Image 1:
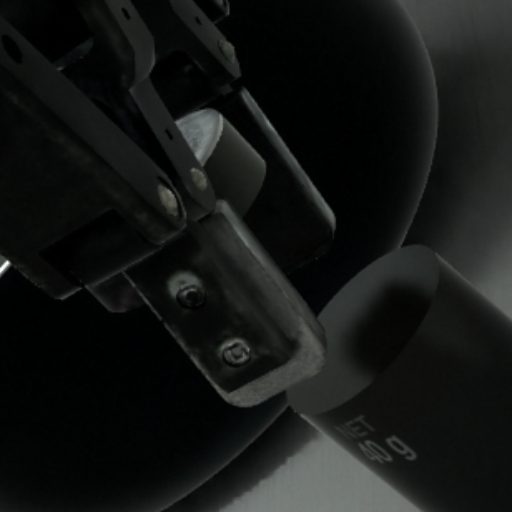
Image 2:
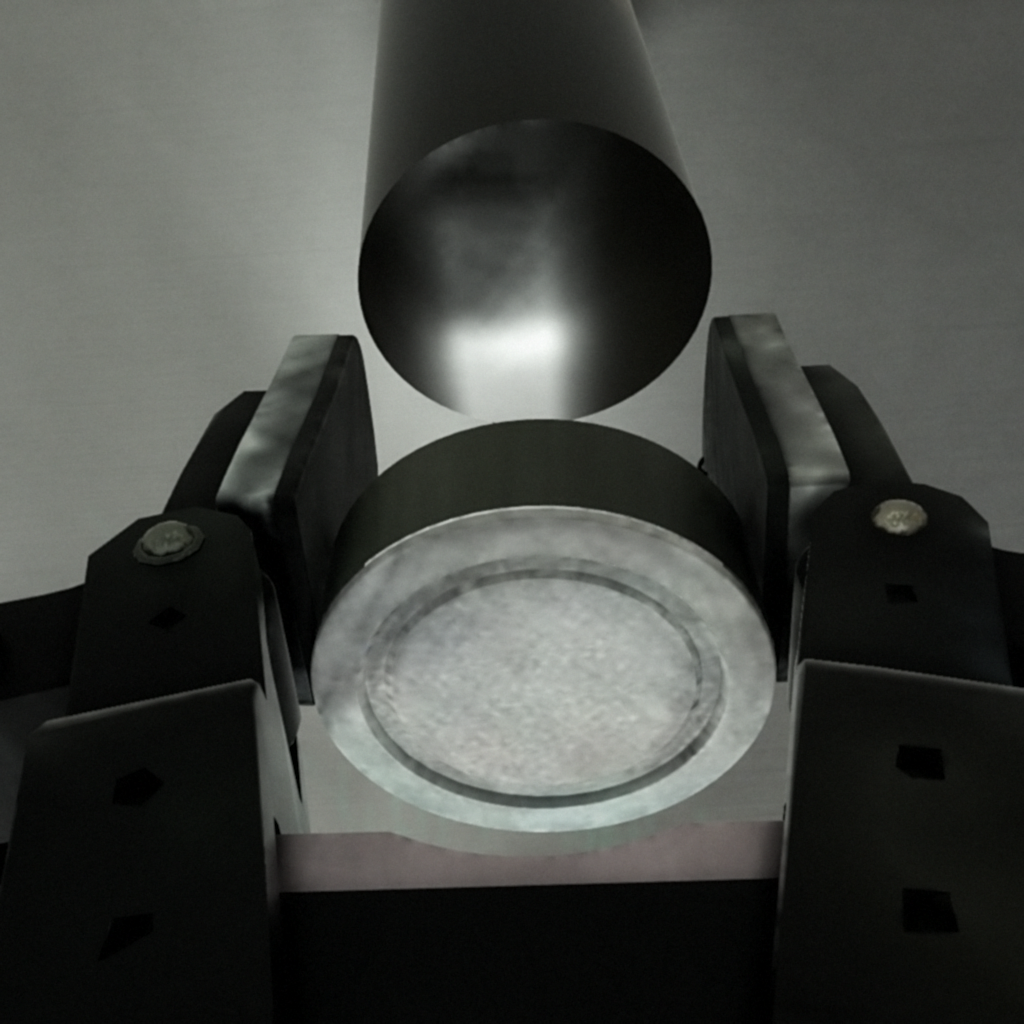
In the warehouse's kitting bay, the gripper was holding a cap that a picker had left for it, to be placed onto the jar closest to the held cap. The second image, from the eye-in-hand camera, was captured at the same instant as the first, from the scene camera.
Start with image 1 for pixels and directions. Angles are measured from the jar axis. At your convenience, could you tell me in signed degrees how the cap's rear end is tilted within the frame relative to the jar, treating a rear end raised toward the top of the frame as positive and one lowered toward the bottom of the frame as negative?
+6°

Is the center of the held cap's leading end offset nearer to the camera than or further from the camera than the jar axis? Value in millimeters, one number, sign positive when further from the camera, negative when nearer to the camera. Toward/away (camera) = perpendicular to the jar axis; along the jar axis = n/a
6.2

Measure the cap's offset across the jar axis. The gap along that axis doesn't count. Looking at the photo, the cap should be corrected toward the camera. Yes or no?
Yes

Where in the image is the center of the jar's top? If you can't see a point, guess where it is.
x=360, y=328

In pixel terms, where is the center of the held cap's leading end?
x=183, y=233

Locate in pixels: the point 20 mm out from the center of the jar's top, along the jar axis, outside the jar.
x=285, y=266

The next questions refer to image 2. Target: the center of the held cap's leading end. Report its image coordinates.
x=541, y=593

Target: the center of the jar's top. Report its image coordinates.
x=535, y=289

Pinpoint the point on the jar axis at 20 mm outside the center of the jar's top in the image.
x=549, y=399

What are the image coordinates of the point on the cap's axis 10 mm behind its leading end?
x=542, y=671

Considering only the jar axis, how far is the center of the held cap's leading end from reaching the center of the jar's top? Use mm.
37.6 mm

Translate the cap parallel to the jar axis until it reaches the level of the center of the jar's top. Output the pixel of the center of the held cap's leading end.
x=519, y=357

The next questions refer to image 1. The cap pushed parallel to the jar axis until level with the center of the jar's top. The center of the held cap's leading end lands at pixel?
x=325, y=349
